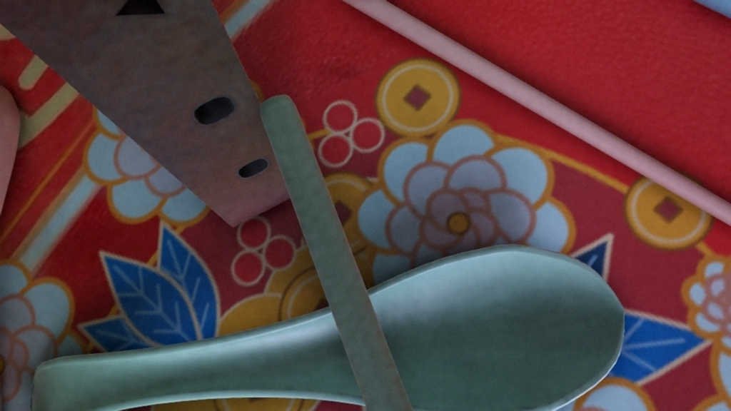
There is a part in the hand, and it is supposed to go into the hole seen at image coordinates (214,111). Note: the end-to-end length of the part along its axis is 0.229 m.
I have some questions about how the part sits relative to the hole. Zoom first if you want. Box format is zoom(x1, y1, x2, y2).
zoom(120, 0, 380, 260)
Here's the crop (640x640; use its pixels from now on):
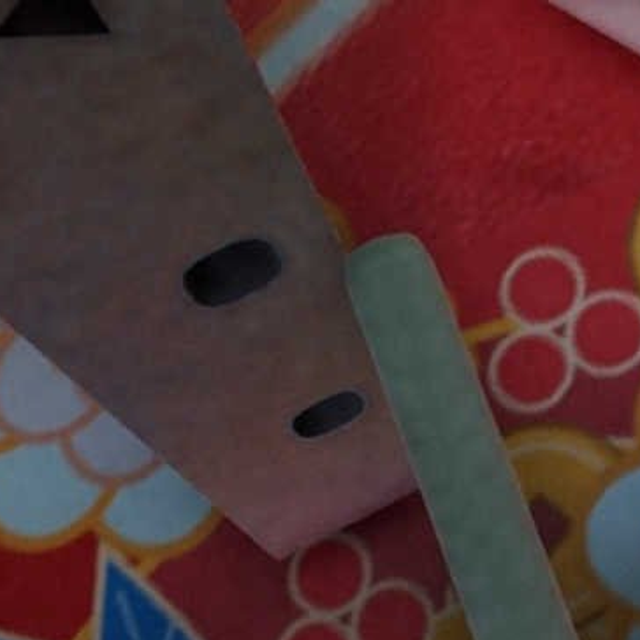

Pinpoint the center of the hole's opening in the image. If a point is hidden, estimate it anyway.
(233, 273)

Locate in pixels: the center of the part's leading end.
(380, 246)

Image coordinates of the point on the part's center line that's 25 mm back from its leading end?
(506, 585)

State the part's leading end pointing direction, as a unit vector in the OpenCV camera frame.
[-0.36, -0.90, 0.24]

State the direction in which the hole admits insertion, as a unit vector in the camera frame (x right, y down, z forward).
[-0.47, -0.84, 0.27]

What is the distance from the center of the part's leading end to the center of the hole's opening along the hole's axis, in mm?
3.9 mm

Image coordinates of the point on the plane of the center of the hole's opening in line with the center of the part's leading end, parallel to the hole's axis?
(356, 202)

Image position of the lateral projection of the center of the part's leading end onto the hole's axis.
(255, 318)

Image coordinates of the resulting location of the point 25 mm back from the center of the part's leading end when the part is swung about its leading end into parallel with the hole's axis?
(550, 561)

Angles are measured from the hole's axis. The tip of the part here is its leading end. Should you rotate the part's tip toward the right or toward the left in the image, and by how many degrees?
Toward the left, 7°

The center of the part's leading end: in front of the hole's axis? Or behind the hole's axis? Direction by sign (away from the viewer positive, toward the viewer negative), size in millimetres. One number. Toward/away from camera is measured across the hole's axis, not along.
-1.5

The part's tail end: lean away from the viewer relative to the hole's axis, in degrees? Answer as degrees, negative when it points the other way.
+2

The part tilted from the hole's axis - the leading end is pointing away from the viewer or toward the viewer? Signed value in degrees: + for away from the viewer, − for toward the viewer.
-2
